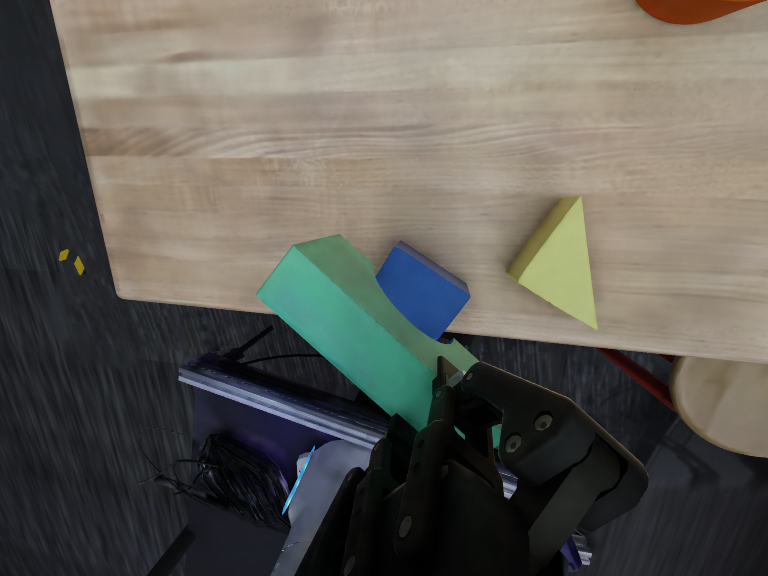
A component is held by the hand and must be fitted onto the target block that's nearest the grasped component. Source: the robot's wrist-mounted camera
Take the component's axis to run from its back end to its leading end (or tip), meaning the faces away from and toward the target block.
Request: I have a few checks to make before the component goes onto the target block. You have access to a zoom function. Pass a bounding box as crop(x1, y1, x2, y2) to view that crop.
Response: crop(270, 180, 550, 460)
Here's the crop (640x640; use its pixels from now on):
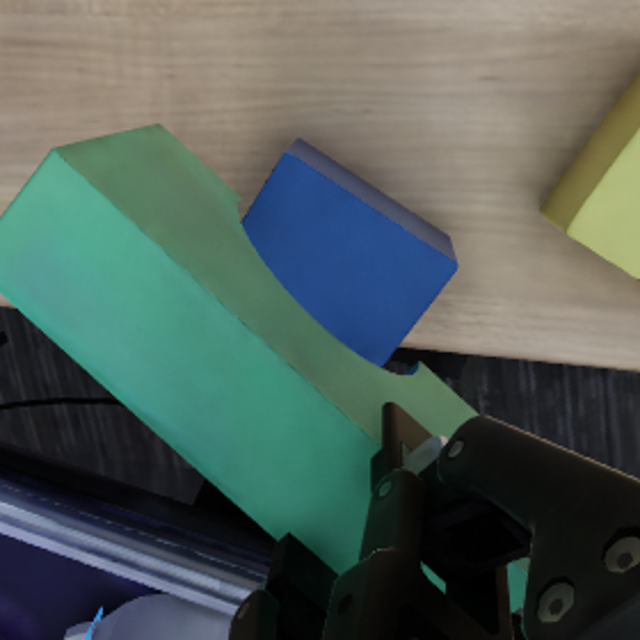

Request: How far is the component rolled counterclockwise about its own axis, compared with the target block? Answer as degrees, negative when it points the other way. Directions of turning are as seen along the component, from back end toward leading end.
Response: -9

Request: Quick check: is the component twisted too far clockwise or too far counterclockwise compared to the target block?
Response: clockwise

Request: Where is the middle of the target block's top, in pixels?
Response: (316, 289)

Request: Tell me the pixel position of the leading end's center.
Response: (294, 315)

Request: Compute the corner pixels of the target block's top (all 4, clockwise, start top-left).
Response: (285, 148), (463, 264), (344, 417), (183, 311)

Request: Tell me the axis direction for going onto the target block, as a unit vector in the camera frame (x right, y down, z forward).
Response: [0.19, -0.27, 0.95]

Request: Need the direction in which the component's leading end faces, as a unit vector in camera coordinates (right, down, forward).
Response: [0.18, -0.25, 0.95]

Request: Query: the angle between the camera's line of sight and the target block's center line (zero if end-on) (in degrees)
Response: 20 degrees

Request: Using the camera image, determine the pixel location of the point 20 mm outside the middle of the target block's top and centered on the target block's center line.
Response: (309, 308)

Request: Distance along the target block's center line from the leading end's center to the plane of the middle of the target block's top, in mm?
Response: 27.2 mm

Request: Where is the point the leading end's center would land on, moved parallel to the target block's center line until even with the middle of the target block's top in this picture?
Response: (304, 288)

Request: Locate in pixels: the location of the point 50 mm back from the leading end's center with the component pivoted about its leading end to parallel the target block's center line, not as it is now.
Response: (267, 382)
